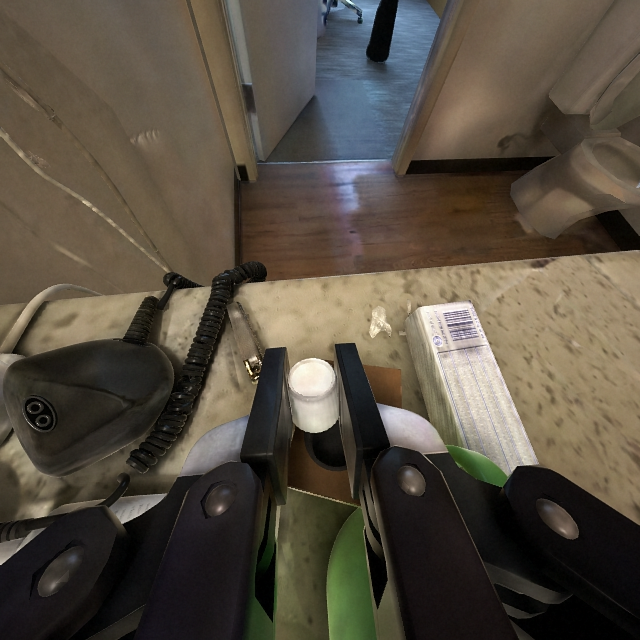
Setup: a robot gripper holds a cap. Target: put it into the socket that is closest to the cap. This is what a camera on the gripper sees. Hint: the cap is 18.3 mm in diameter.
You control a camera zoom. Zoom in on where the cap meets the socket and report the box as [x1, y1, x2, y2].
[260, 350, 410, 500]
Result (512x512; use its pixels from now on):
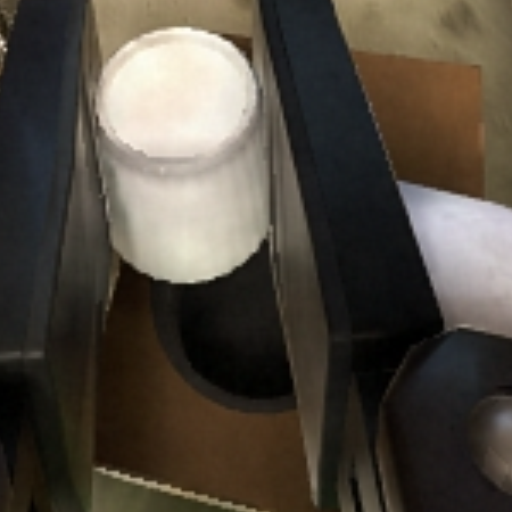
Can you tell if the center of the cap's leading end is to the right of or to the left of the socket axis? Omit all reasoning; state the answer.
Left
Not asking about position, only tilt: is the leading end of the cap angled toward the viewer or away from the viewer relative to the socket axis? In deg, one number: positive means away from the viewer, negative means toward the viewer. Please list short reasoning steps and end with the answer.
Leading end at (187, 197)
10 mm back along its center line: (182, 147)
If it were straight, that would be at (172, 160)
The difference has a component of 8.5 px away from the viewer
At about 9.9 px/mm, that's 8.5 / 9.9 = 0.9 mm
Its tail end leans asin(0.9 / 10) = 5° that way, so its leading end points toward the viewer
=> -5
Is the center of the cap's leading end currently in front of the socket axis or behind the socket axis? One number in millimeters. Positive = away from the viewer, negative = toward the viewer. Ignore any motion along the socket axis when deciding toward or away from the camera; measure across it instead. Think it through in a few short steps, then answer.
Leading end at (187, 197), socket at (257, 286)
Gap along the axis ≈ 5.9 mm
Pushed straight in, it lands at (194, 216)
Its miss has a component of 89.0 px away from the viewer
Scale that way ≈ 9.69 px/mm
Offset = 89.0 / 9.69 = 9.2 mm
=> 9.2
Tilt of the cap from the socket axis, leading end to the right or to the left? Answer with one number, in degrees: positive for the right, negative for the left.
-7
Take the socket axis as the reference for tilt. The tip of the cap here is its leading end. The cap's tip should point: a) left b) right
b
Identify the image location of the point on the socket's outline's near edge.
(296, 394)
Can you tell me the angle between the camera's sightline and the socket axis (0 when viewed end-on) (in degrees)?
14 degrees
